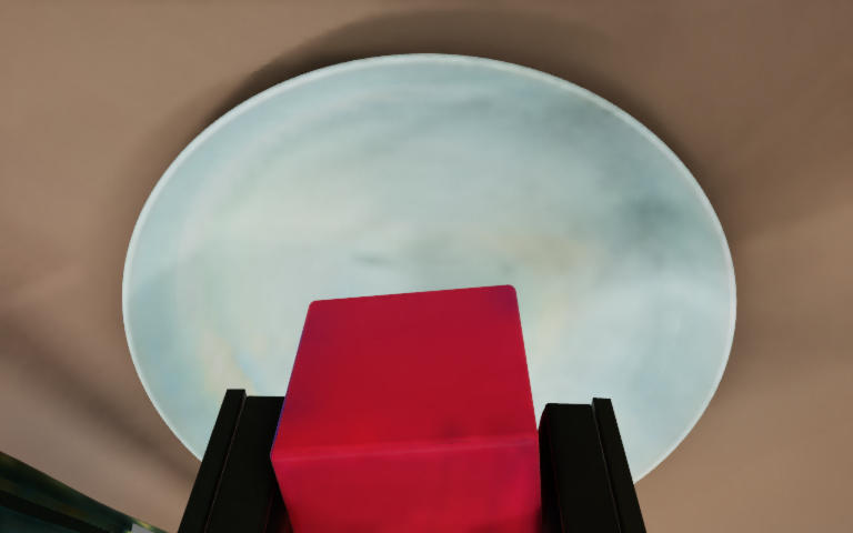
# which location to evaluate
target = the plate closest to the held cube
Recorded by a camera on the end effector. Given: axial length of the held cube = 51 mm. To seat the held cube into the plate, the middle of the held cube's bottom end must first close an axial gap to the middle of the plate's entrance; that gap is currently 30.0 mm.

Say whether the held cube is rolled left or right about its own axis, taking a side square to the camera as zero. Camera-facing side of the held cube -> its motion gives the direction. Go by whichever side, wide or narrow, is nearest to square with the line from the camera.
Left

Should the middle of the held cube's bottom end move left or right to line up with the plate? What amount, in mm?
Right, 1.2 mm

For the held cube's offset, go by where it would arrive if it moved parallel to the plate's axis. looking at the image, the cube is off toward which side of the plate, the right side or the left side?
the left side

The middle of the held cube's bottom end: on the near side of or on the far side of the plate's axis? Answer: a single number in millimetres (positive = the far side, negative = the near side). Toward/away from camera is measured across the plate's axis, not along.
-20.3

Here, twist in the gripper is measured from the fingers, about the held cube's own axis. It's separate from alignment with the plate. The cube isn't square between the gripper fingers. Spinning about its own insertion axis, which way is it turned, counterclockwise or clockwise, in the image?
counterclockwise

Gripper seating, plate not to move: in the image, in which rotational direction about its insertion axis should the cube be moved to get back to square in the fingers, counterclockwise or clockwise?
Clockwise

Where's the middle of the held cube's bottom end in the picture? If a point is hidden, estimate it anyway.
(422, 368)

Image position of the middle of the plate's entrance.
(427, 354)

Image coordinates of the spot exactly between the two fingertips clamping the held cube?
(419, 408)

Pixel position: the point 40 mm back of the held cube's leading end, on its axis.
(418, 492)

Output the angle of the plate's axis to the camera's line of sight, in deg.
40 deg

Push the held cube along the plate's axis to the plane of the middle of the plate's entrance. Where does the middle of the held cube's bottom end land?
(424, 300)
